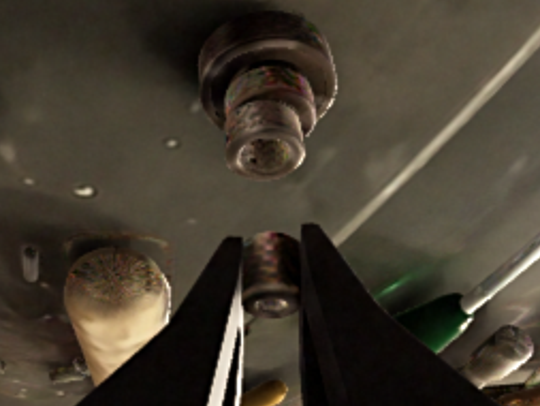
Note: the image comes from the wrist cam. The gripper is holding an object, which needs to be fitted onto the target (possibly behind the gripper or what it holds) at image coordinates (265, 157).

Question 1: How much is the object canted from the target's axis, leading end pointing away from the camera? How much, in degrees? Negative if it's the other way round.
-1
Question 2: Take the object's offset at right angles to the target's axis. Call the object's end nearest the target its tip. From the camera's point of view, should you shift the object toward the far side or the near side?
The near side
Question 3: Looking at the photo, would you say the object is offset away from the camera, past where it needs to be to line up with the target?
Yes
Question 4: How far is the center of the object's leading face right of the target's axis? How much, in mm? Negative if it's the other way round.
-0.9
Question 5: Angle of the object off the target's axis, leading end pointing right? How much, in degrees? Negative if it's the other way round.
5
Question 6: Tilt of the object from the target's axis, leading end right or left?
Right
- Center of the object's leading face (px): [271, 246]
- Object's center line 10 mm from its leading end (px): [271, 294]
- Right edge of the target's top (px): [305, 152]
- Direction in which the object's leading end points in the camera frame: [0.02, -0.66, 0.75]
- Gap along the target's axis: 19.9 mm
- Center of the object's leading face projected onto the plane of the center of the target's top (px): [261, 164]
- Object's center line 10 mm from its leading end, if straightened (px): [277, 294]
